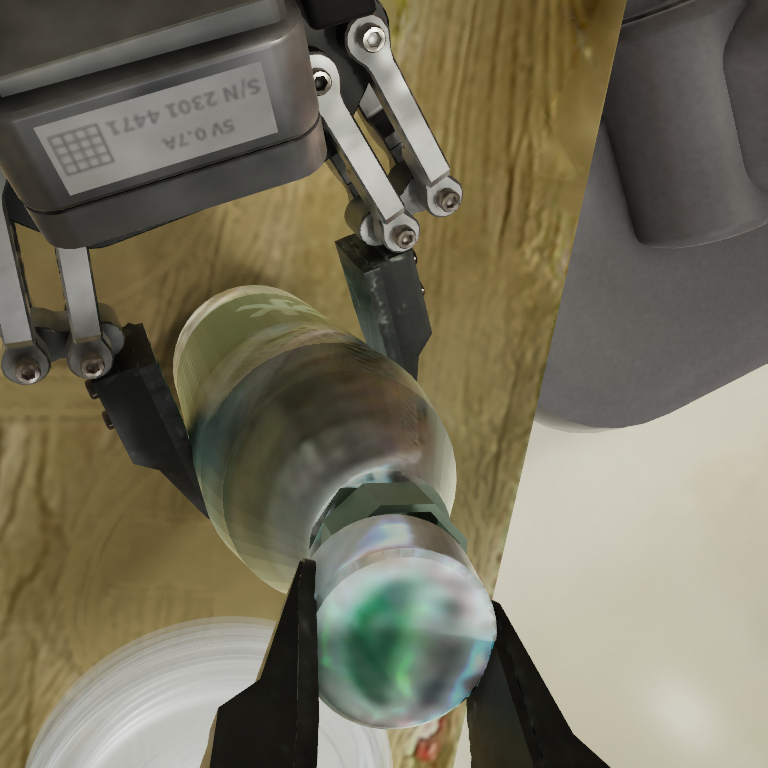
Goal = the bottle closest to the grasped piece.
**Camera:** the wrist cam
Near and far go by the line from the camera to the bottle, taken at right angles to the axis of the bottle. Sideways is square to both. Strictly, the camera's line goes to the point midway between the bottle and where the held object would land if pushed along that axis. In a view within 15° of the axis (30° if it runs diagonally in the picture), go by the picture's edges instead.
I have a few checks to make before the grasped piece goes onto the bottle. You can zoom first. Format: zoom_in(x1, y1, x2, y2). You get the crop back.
zoom_in(180, 420, 490, 730)
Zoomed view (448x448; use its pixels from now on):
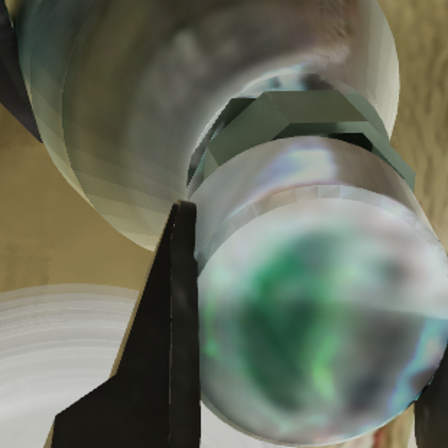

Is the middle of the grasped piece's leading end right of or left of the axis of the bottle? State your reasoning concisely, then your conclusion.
Leading end at [299, 257], bottle at [320, 215]
Gap along the axis ≈ 5.5 mm
Pushed straight on, it lands at [286, 236]
Its miss has a component of 40.3 px left
Scale that way ≈ 8.48 px/mm
Offset = 40.3 / 8.48 = 4.8 mm
Answer: left

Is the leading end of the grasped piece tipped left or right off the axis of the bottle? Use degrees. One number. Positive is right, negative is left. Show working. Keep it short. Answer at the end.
Leading end at [299, 257]
10 mm back along its center line: [313, 303]
If it were straight, that would be at [327, 301]
The difference has a component of 12.3 px left
At about 9.44 px/mm, that's 12.3 / 9.44 = 1.3 mm
Its rear end leans asin(1.3 / 10) = 7° that way, so its leading end points right
Answer: 7

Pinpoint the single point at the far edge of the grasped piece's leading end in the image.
[363, 354]

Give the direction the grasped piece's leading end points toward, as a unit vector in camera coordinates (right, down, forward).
[-0.15, -0.25, 0.96]

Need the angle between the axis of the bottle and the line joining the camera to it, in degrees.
32

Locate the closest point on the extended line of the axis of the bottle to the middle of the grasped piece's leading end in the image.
[335, 236]

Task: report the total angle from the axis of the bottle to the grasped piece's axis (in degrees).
8
